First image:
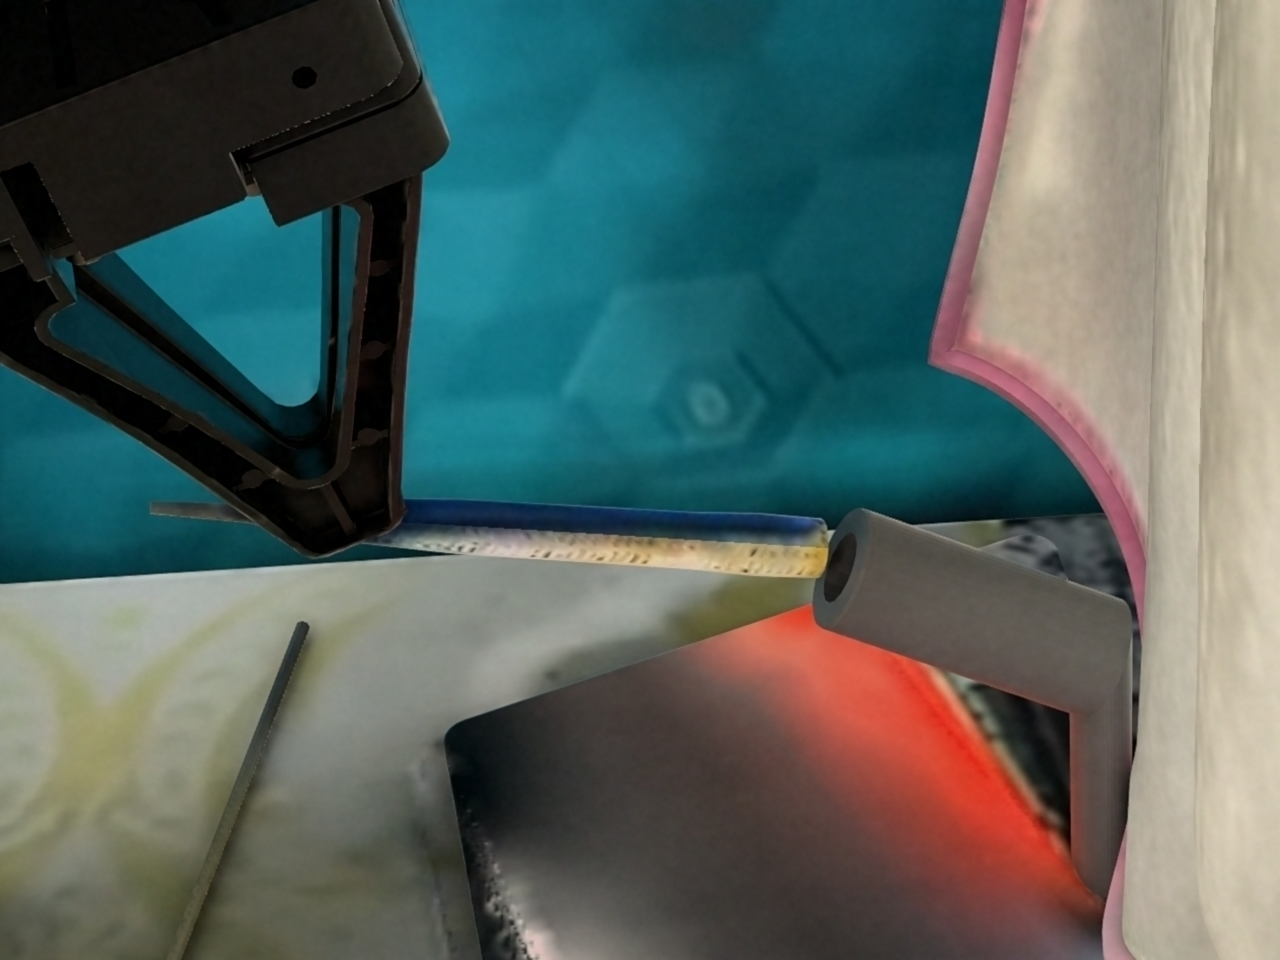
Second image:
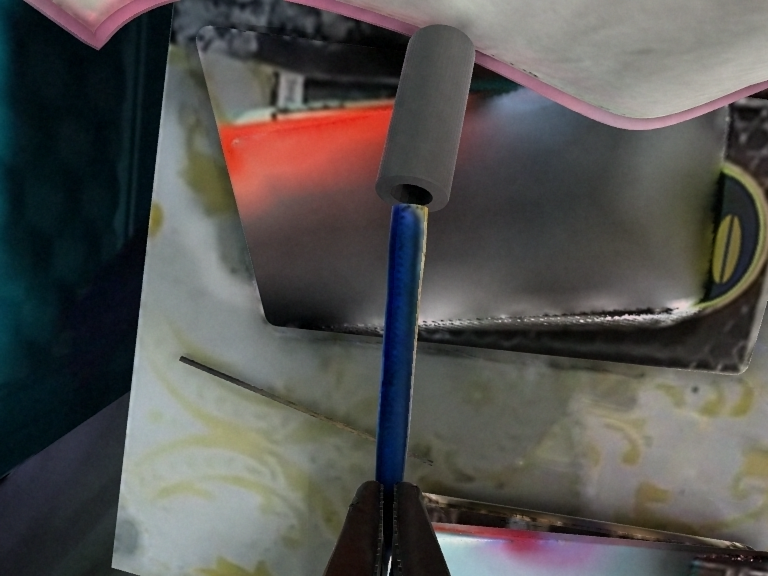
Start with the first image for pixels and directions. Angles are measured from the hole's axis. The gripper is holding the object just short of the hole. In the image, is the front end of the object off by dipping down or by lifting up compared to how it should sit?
up

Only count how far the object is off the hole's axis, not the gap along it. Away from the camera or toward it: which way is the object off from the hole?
toward

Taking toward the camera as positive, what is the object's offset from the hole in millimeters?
1 mm

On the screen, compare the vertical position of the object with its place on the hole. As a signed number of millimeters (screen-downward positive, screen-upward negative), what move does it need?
+2 mm

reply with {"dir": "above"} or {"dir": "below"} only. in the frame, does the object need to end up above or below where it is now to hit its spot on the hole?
{"dir": "below"}

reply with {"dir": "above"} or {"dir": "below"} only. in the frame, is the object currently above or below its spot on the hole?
{"dir": "above"}
